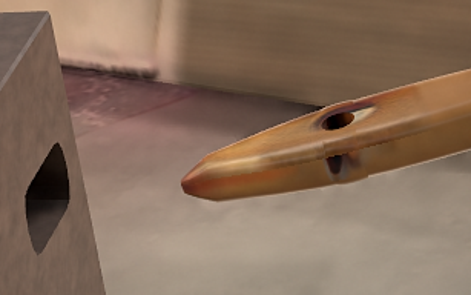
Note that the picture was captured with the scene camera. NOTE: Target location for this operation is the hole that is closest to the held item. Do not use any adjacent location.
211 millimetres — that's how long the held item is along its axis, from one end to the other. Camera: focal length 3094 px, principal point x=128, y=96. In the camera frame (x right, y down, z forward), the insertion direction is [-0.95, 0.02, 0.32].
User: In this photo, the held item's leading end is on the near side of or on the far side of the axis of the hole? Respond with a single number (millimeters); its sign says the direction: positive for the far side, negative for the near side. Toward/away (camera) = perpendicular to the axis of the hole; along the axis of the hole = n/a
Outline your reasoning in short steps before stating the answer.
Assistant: Leading end at x=182, y=186, hole at x=47, y=198
Gap along the axis ≈ 25.9 mm
Pushed straight in, it lands at x=54, y=188
Its miss has a component of 6.3 px to the far side
Scale that way ≈ 1.78 px/mm
Offset = 6.3 / 1.78 = 3.5 mm
Answer: 3.5

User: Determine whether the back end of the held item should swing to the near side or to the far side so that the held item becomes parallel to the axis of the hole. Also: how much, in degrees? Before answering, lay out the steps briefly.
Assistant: If it were straight, the held item would be seen about 72° from end-on
It's seen about 82° from end-on
Its back end leans 82 - 72 = 10° to the far side, so its leading end points to the near side
Answer: near side, 10°

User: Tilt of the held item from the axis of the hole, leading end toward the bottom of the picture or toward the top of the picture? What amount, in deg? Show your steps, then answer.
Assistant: Leading end at x=182, y=186
50 mm back along its center line: x=437, y=117
If it were straight, that would be at x=440, y=182
The difference has a component of 65.6 px toward the top of the picture
At about 5.39 px/mm, that's 65.6 / 5.39 = 12.2 mm
Its back end leans asin(12.2 / 50) = 14° that way, so its leading end points toward the bottom of the picture
Answer: down, 14°

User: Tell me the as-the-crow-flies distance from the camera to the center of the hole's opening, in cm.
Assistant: 59.3 cm

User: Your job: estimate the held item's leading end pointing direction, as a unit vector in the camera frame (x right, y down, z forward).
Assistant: [-0.95, 0.26, 0.15]
